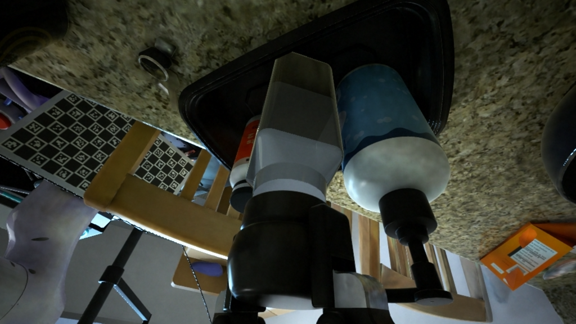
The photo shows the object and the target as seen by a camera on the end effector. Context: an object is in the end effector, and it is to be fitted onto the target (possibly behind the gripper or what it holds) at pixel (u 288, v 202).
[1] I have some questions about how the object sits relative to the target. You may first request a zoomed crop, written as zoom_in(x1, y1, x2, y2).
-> zoom_in(210, 134, 400, 324)
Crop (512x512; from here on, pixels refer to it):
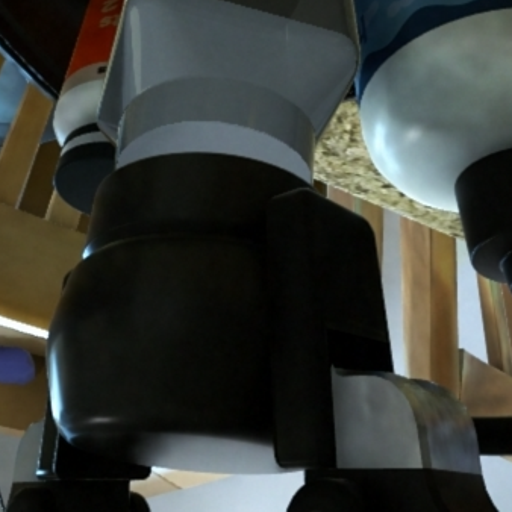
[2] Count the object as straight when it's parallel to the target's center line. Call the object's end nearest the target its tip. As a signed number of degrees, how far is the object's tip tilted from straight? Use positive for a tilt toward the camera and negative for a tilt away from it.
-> +4°
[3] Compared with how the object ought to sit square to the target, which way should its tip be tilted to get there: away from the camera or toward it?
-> Away from the camera
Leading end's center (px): (211, 212)
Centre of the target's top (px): (211, 185)
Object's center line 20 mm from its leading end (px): (203, 312)
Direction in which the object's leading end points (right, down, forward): [0.08, -0.77, 0.63]
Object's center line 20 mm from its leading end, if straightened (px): (203, 309)
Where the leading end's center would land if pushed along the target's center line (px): (214, 185)
